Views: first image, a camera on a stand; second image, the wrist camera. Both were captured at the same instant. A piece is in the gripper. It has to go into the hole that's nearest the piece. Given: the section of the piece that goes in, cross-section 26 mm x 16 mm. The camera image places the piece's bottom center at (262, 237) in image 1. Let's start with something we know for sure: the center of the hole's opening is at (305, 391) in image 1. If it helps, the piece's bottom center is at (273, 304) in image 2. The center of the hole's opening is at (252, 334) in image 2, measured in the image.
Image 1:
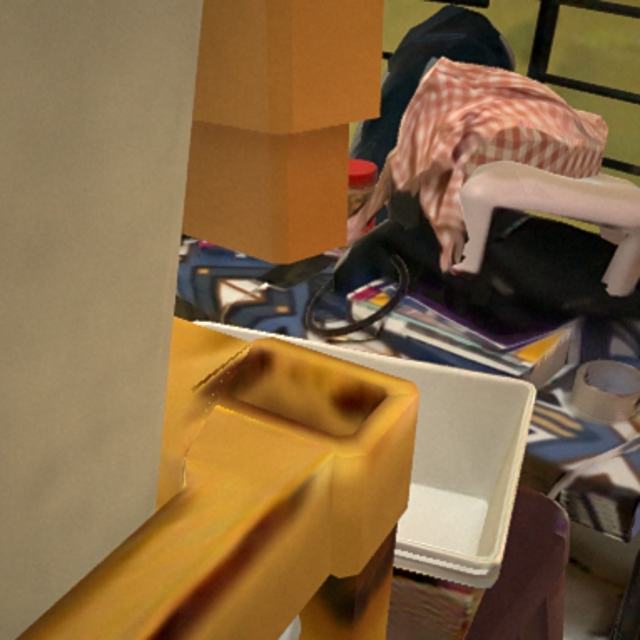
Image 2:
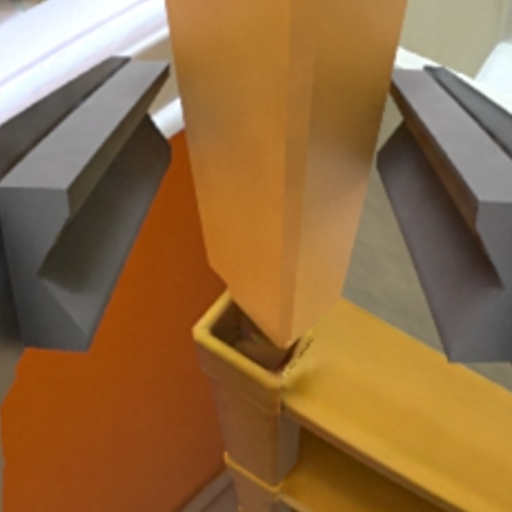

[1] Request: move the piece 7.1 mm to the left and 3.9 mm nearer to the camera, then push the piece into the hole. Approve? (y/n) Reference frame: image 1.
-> No. That move goes the wrong way. Tilt the piece's top 7° nearer to the camera, pivoting on its bottom. Turn it 14° anticlockwise, as seen from its top. Shift the piece 7.1 mm to the right and 3.9 mm nearer to the camera. Then guide it straight in.
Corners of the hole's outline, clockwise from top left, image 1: (216, 392), (268, 349), (393, 391), (347, 441)
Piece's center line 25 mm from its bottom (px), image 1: (257, 74)
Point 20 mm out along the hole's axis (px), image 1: (305, 292)
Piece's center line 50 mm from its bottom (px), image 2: (274, 220)
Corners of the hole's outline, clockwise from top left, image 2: (235, 296), (300, 336), (271, 374), (205, 332)
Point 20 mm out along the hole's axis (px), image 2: (251, 305)
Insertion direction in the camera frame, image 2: [0.00, 0.63, 0.77]
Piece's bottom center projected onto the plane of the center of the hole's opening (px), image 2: (273, 345)
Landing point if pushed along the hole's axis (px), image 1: (266, 379)
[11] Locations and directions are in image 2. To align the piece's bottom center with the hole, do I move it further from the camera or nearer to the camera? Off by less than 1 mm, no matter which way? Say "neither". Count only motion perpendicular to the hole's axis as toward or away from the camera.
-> Further
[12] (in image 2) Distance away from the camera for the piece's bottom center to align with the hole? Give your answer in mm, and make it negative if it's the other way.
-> 4.4
